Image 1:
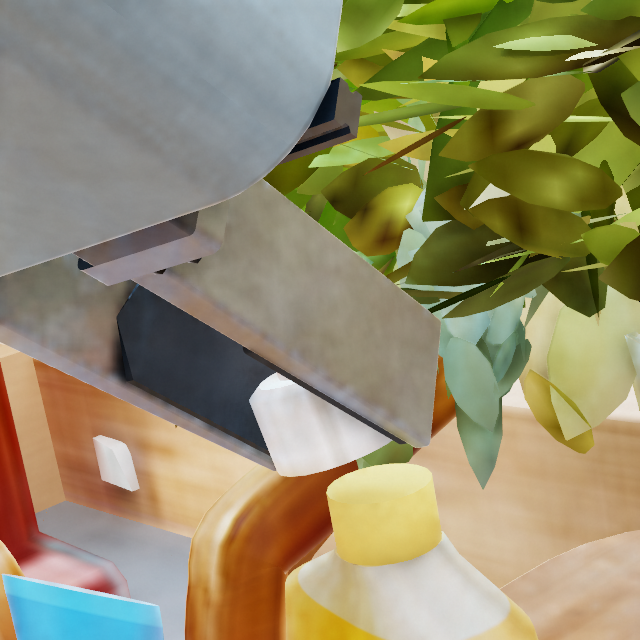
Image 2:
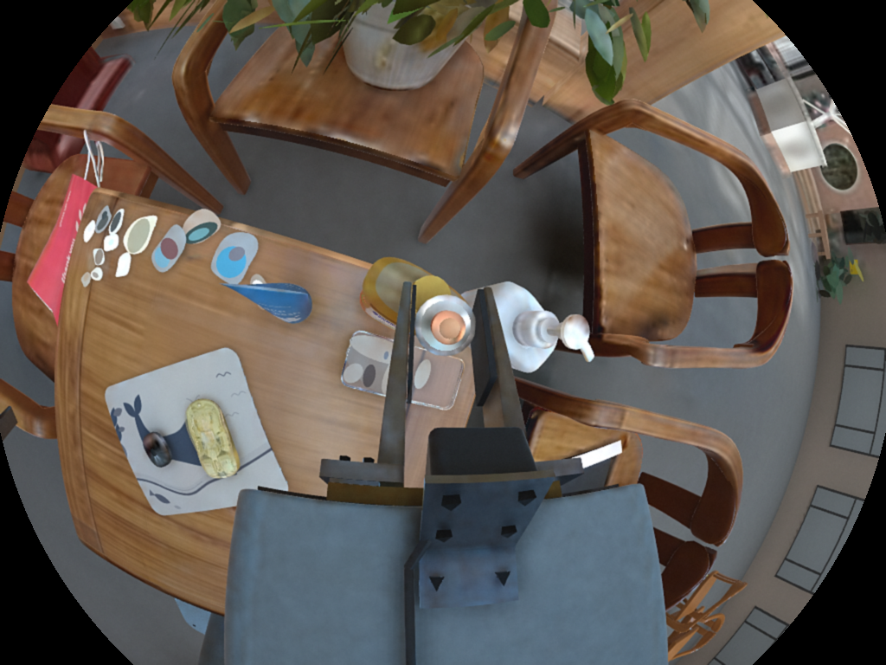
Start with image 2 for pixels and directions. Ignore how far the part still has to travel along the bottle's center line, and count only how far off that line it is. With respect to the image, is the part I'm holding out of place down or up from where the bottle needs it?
down
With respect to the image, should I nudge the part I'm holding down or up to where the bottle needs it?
up
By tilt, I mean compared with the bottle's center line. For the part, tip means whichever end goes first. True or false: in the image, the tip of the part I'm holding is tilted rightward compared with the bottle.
True
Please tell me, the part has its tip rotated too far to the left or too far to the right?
Too far to the right.
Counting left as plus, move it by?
2.6 mm
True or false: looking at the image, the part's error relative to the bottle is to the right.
True
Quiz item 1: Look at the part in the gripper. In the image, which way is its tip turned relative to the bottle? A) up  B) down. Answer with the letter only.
A
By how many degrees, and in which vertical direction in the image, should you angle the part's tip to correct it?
2° down
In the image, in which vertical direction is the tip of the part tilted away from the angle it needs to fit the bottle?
Up
